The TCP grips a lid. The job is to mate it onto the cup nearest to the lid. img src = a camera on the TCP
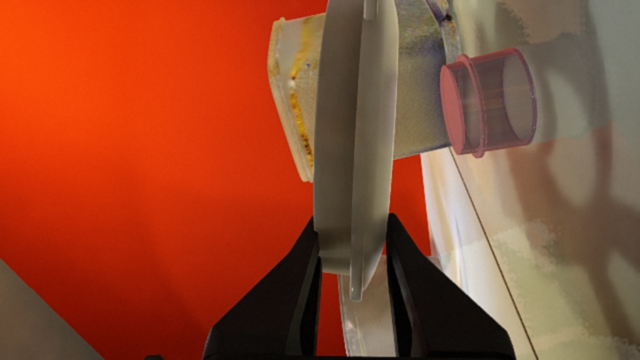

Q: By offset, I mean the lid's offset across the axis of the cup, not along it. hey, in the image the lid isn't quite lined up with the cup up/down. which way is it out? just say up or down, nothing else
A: down
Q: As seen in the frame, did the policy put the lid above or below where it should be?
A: Below
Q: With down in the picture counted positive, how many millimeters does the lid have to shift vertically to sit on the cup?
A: -6 mm
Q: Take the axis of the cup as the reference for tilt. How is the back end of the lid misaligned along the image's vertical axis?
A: Tilted up
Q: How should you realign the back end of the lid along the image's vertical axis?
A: Tilt it down
